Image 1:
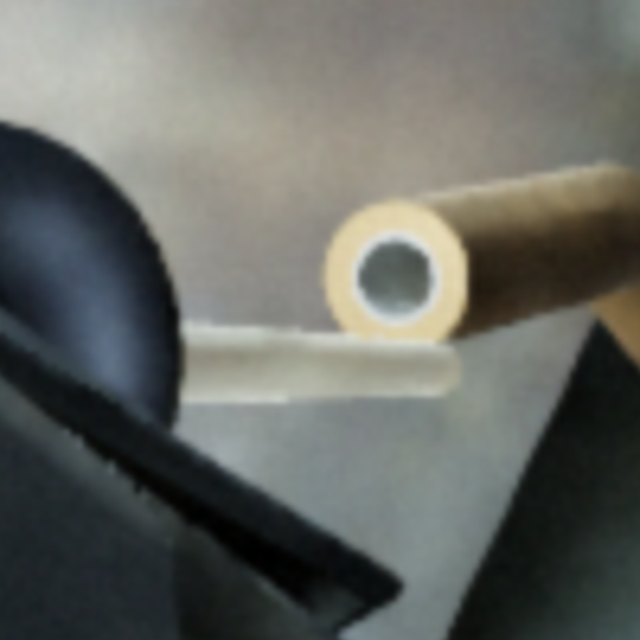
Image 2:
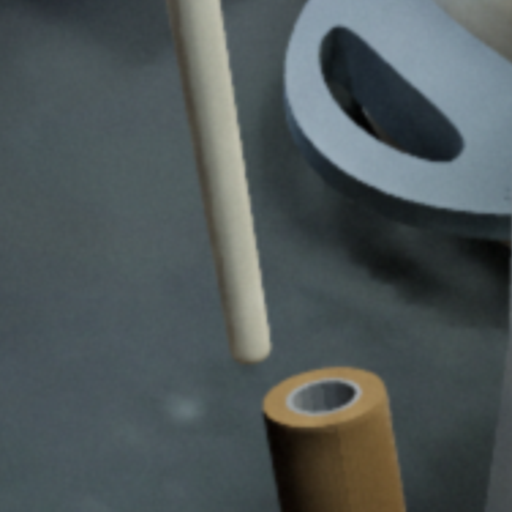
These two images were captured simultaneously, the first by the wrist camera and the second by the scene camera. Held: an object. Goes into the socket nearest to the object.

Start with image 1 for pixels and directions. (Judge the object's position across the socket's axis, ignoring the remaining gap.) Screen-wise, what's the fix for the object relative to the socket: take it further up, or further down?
Take it further up on the screen.
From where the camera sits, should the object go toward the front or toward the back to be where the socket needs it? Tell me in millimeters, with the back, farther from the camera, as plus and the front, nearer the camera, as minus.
+2.4 mm
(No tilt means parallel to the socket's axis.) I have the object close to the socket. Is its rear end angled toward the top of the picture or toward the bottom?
Top
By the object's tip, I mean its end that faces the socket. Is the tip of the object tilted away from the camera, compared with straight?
Yes
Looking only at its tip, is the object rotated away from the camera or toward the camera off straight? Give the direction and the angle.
Away from the camera, 2°
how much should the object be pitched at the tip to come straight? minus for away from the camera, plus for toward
+2°
